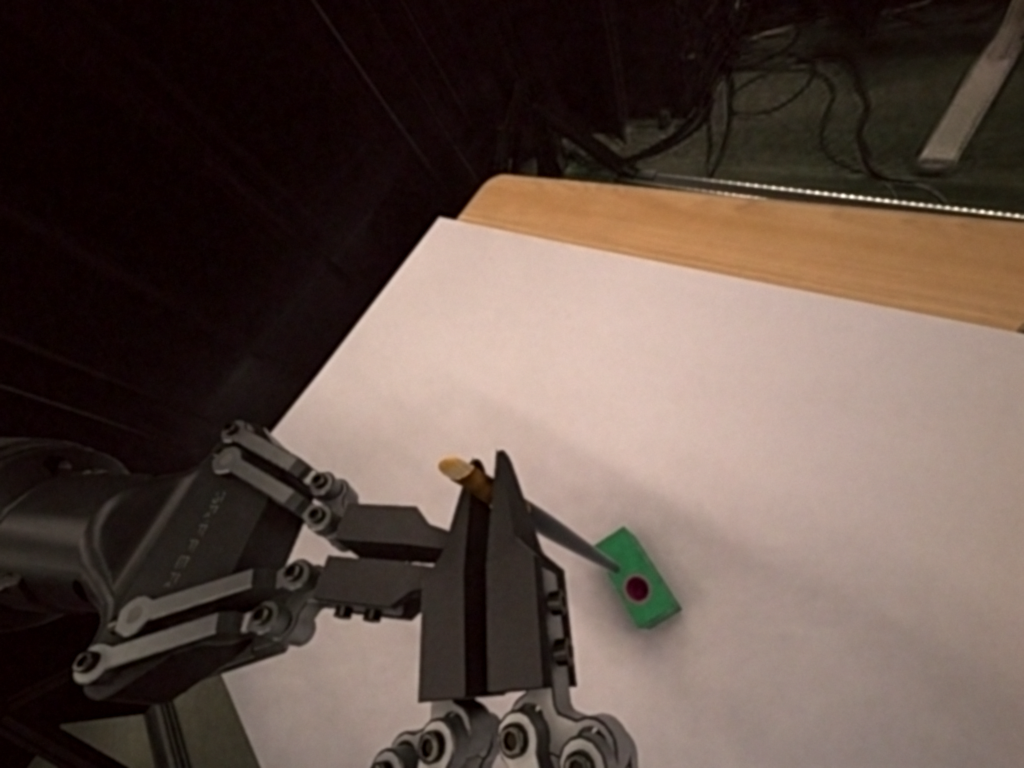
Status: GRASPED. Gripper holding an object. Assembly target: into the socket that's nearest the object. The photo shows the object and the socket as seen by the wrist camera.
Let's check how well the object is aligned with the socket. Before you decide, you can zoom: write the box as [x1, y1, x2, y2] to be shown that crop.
[560, 520, 660, 620]
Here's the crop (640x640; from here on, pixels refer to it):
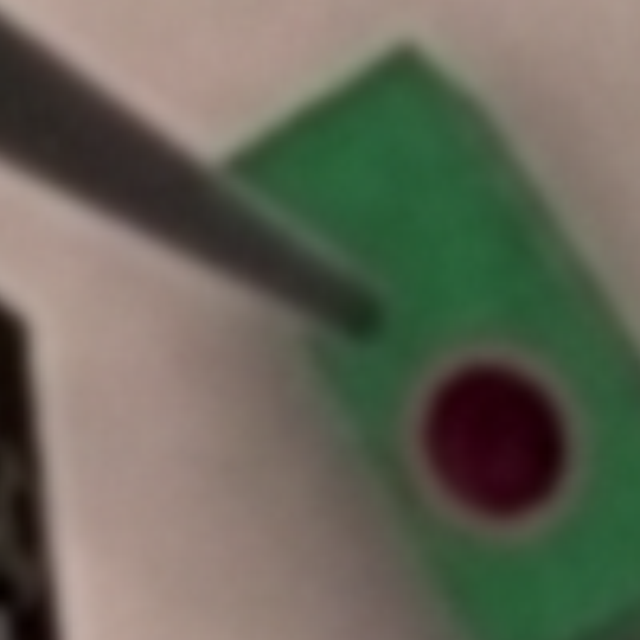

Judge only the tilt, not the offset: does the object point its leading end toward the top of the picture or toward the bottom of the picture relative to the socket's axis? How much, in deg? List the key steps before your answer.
Leading end at (357, 313)
50 mm back along its center line: (139, 177)
If it were straight, that would be at (170, 213)
The difference has a component of 38.2 px toward the top of the picture
At about 16.08 px/mm, that's 38.2 / 16.08 = 2.4 mm
Its tail end leans asin(2.4 / 50) = 3° that way, so its leading end points toward the bottom of the picture
Answer: 3° down

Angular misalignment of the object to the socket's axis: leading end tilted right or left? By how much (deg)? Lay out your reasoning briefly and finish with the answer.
Leading end at (357, 313)
50 mm back along its center line: (139, 177)
If it were straight, that would be at (170, 213)
The difference has a component of 28.1 px left
At about 14.7 px/mm, that's 28.1 / 14.7 = 1.9 mm
Its tail end leans asin(1.9 / 50) = 2° that way, so its leading end points right
Answer: 2° right

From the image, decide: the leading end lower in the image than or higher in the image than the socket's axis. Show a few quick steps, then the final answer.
Leading end at (357, 313), socket at (494, 439)
Gap along the axis ≈ 23.7 mm
Pushed straight in, it lands at (425, 349)
Its miss has a component of 93.1 px toward the top of the picture
Scale that way ≈ 12.95 px/mm
Offset = 93.1 / 12.95 = 7.2 mm
Answer: Higher

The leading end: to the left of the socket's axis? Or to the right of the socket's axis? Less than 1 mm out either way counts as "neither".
Left

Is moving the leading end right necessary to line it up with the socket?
Yes

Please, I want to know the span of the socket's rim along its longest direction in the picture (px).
155

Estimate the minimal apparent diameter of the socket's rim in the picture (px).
135

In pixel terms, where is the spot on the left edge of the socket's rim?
(425, 442)

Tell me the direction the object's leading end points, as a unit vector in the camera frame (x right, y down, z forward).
[0.46, 0.49, 0.74]
